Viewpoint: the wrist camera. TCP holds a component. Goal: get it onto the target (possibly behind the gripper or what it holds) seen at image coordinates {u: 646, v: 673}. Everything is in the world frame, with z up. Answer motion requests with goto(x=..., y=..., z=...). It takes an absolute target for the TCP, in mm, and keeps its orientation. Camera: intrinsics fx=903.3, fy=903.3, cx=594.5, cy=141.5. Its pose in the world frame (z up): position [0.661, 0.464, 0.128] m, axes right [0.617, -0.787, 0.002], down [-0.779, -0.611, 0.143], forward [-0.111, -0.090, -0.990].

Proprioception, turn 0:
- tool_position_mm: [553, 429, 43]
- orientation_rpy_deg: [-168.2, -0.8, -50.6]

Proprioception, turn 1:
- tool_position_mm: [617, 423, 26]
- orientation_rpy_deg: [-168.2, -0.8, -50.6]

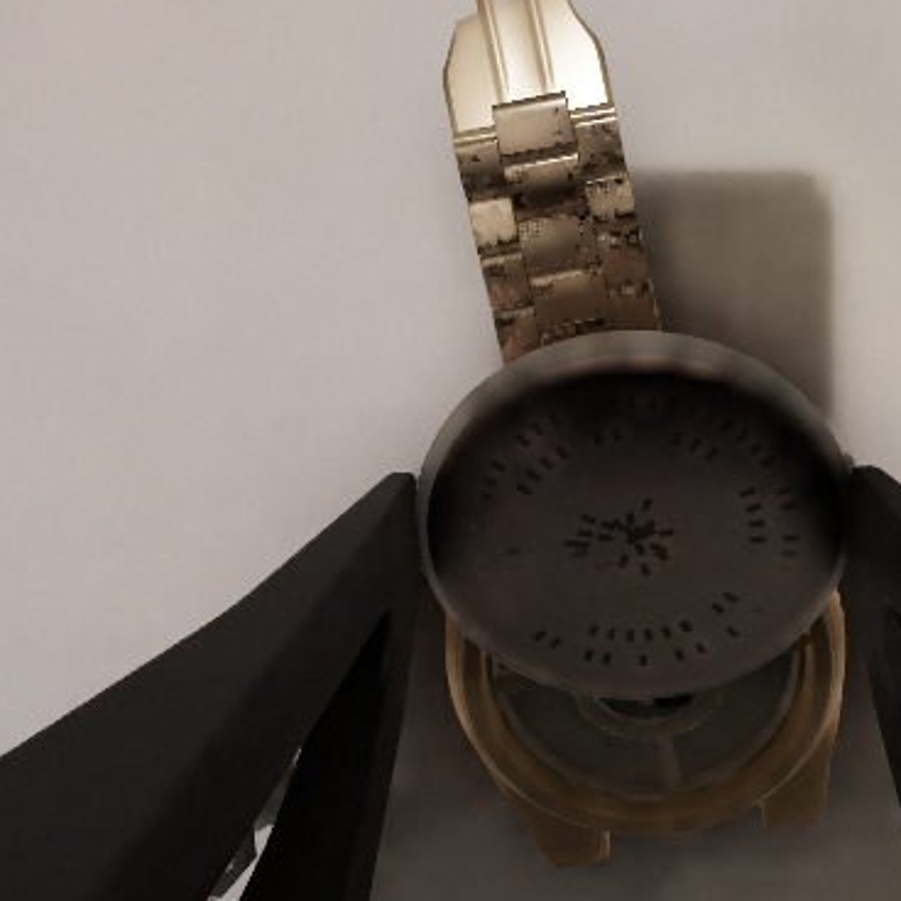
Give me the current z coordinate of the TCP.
26 mm
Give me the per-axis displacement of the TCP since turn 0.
[64, -6, -17]
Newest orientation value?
[-168.2, -0.8, -50.6]
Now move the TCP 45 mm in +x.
goto(x=662, y=423, z=26)
